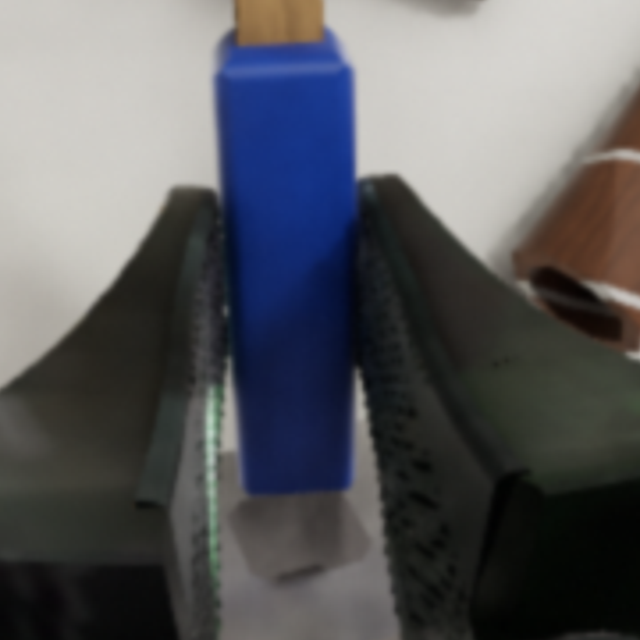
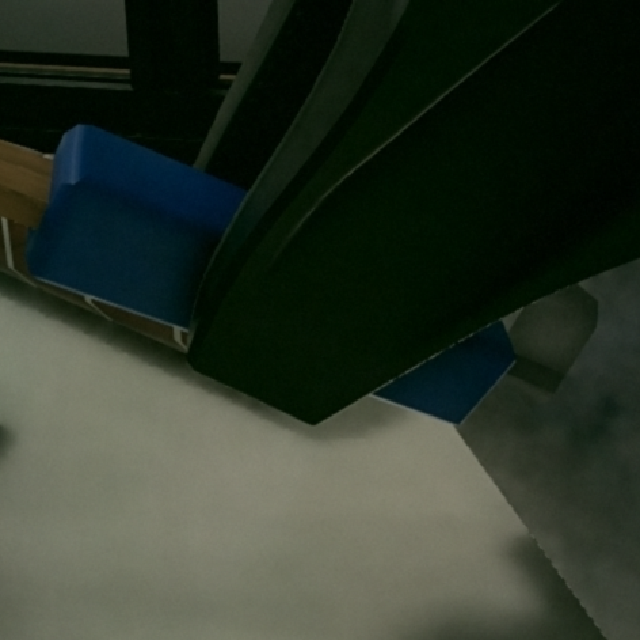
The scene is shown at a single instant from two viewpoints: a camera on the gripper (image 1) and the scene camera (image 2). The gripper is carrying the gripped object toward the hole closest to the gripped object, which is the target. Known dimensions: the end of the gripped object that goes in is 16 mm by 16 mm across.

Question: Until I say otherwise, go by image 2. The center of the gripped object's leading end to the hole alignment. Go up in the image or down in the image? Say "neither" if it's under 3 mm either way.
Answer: Up

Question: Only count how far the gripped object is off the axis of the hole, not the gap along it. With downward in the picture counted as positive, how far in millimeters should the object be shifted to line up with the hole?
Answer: -7.0 mm

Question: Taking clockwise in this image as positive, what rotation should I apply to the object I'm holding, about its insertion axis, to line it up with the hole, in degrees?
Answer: -15.6°

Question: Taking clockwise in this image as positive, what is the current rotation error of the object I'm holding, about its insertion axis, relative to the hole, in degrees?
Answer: +15.6°

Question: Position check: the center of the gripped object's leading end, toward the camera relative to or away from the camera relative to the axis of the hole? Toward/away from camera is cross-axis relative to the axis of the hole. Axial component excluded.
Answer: Away

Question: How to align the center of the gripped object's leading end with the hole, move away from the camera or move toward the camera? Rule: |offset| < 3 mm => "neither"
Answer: Toward

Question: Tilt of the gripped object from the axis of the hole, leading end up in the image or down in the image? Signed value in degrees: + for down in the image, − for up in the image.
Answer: -1.3
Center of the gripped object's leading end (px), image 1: (295, 468)
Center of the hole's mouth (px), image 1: (298, 530)
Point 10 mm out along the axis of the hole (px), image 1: (298, 482)
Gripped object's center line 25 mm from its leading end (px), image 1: (291, 330)
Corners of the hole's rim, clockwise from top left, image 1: (221, 505), (334, 478), (380, 555), (257, 588)
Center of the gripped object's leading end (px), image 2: (482, 364)
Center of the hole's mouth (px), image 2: (545, 337)
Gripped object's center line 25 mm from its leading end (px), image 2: (333, 306)
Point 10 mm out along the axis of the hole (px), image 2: (489, 312)
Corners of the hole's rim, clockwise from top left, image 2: (551, 261), (608, 309), (538, 417), (490, 361)
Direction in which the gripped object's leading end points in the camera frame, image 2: [0.86, 0.30, 0.41]
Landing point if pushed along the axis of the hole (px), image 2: (509, 375)
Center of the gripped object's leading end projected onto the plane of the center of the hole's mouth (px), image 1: (296, 492)
